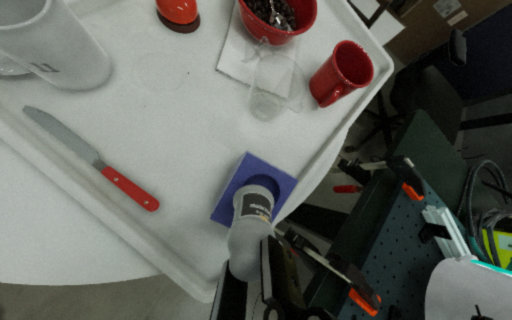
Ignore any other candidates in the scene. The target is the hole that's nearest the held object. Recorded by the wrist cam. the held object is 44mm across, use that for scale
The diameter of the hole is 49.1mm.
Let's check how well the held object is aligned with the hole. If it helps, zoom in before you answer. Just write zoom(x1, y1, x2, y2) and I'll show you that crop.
zoom(180, 130, 340, 290)
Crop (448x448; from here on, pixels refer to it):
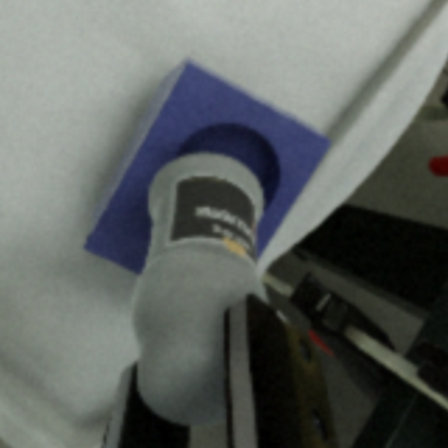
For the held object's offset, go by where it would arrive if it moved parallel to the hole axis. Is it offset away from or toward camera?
Toward
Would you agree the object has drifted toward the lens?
Yes
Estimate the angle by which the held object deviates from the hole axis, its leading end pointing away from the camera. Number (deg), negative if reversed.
-13
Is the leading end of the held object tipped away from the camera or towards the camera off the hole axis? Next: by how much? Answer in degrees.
13 degrees towards
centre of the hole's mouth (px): [225, 176]
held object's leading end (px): [206, 199]
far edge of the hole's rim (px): [233, 226]
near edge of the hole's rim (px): [217, 123]
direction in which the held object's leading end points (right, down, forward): [0.02, -0.41, 0.91]
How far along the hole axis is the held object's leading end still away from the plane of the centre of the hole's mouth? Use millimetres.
Unclear at this size: roughly 17 to 37 mm. A closer look would settle it.
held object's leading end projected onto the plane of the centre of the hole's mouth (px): [203, 175]
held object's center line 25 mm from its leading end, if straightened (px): [209, 233]
